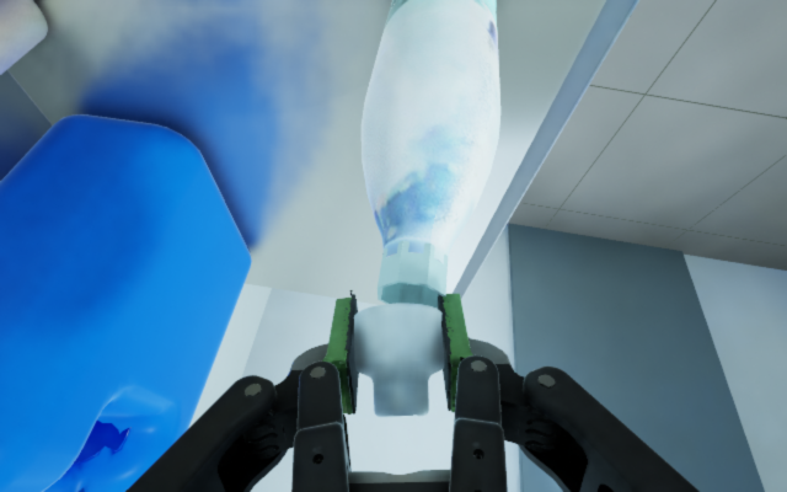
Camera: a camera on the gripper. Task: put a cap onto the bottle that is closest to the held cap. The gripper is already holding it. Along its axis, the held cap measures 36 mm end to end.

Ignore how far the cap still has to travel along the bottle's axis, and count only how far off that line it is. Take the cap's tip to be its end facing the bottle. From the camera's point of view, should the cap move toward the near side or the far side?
Toward the far side.
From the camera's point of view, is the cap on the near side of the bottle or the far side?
The near side.
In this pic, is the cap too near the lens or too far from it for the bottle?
Too near
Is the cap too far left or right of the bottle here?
left
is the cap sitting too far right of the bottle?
no
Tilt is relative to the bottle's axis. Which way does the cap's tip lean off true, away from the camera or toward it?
Toward
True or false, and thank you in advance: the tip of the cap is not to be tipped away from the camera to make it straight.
False
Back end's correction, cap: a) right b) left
b
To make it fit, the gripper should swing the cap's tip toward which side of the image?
Right
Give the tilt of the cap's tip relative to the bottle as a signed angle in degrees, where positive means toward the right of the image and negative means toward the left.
-9°
